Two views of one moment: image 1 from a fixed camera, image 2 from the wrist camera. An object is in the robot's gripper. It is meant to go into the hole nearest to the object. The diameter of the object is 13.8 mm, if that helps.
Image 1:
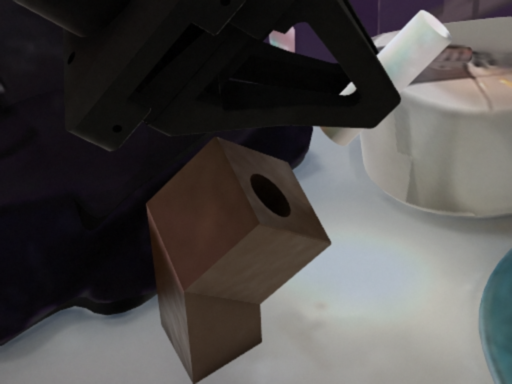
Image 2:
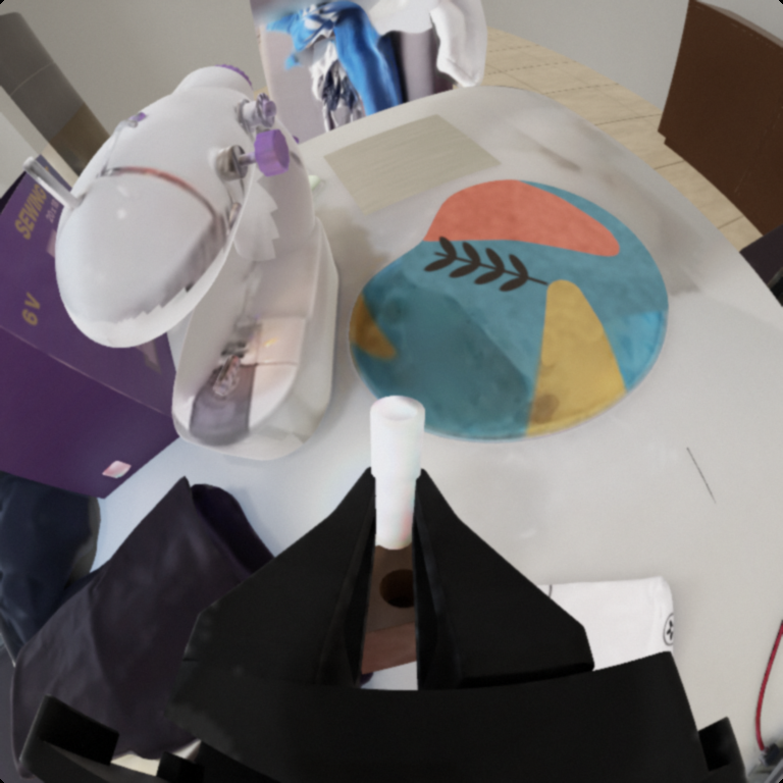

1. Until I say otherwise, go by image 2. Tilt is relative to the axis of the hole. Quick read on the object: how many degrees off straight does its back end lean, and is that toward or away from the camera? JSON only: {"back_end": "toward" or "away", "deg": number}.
{"back_end": "toward", "deg": 5.0}

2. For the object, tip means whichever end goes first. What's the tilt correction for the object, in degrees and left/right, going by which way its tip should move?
1.5° right

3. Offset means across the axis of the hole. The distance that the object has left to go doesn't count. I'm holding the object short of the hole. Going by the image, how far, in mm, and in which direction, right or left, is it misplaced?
3.7 mm, left

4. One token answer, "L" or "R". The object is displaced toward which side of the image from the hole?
L
